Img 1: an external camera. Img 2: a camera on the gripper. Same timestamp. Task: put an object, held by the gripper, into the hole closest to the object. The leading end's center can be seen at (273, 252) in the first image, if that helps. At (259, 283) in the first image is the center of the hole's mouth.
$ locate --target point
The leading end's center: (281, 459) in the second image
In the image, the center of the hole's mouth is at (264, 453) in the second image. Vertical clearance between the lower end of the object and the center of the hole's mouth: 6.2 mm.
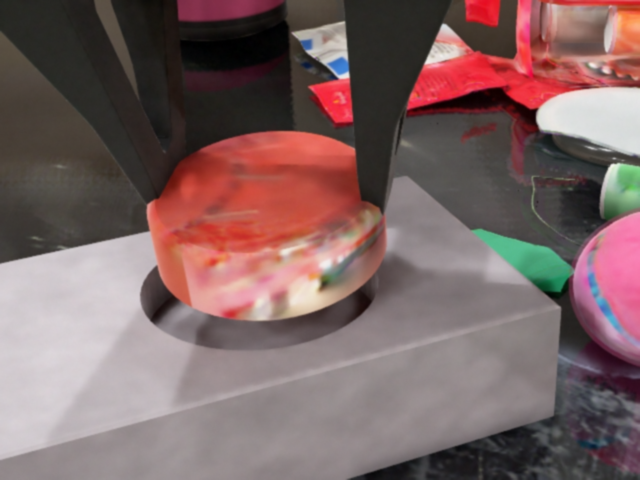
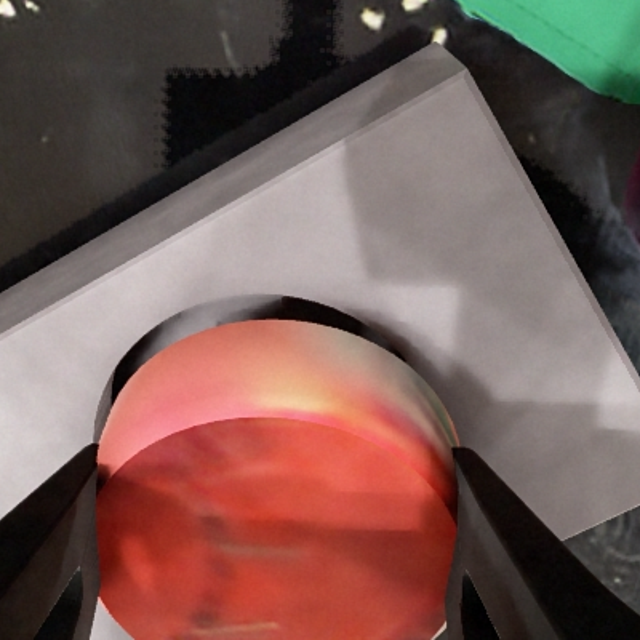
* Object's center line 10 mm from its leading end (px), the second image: (276, 514)
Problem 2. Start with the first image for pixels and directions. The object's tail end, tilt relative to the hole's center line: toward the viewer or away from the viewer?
Toward
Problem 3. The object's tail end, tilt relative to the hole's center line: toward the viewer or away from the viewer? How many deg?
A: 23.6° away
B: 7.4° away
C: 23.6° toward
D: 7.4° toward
D
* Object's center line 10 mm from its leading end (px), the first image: (268, 217)
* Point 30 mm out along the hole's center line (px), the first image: (249, 164)
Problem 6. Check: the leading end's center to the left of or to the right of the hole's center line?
Right
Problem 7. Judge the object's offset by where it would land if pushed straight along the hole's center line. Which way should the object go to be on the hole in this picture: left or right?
left
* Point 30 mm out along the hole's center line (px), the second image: (249, 612)
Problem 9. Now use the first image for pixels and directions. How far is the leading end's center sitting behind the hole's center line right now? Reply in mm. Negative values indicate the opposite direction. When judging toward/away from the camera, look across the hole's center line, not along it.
3
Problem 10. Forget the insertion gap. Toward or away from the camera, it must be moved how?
Toward the camera
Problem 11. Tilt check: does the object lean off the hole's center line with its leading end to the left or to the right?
Right
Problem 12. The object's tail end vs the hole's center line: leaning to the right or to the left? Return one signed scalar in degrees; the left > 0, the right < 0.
3.1
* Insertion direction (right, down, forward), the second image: [0.03, -0.24, 0.97]
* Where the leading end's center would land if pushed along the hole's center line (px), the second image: (283, 433)
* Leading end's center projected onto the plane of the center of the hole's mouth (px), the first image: (274, 276)
